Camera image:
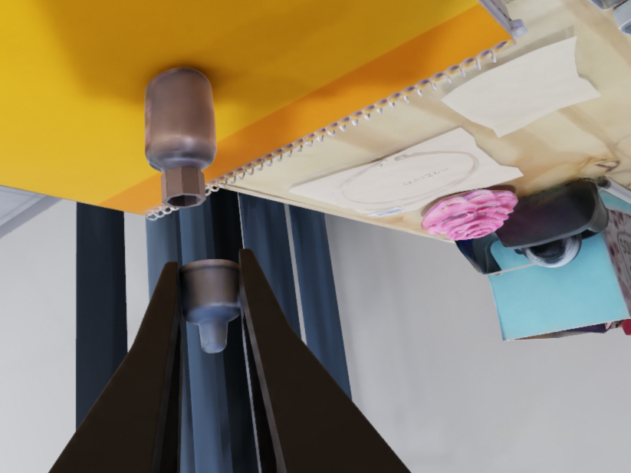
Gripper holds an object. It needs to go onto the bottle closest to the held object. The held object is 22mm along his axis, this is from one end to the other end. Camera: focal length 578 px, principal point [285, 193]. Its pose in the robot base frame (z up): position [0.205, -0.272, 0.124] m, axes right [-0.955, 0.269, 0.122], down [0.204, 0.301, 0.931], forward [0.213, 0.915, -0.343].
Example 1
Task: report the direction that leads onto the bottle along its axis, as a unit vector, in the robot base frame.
[0.00, 0.00, -1.00]

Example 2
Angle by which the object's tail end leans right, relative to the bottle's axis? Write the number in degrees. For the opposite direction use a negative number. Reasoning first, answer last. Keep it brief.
Leading end at [208, 270]
20 mm back along its center line: [213, 343]
If it were straight, that would be at [214, 344]
The difference has a component of 0.9 px left
At about 3.91 px/mm, that's 0.9 / 3.91 = 0.2 mm
Its tail end leans asin(0.2 / 20) = 1° that way, so its leading end points right
Answer: -1

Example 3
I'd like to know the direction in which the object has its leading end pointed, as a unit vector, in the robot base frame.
[0.04, 0.12, -0.99]

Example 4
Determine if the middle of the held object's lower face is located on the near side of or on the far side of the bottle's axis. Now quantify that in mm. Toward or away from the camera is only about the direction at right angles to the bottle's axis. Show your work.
Leading end at [208, 270], bottle at [184, 201]
Gap along the axis ≈ 23.0 mm
Pushed straight on, it lands at [202, 191]
Its miss has a component of 8.1 px to the near side
Scale that way ≈ 1.22 px/mm
Offset = 8.1 / 1.22 = 6.6 mm
Answer: 6.6 mm to the near side

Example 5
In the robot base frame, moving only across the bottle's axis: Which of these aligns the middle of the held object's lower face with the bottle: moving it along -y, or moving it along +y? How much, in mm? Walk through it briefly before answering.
Move right ≈ -5.5 mm, along [-0.92, 0.39, 0.00]
Move to the far side ≈ 6.6 mm, along [0.39, 0.92, 0.00]
y: -5.5 × 0.39 + 6.6 × 0.92 = 3.9 mm
Answer: 3.9 mm +y

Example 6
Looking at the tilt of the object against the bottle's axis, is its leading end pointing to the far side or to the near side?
far side

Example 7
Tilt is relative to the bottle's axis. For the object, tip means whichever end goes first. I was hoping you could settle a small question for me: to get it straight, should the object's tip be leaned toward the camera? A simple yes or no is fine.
Yes
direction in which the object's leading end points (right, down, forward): [-0.13, -0.88, 0.46]
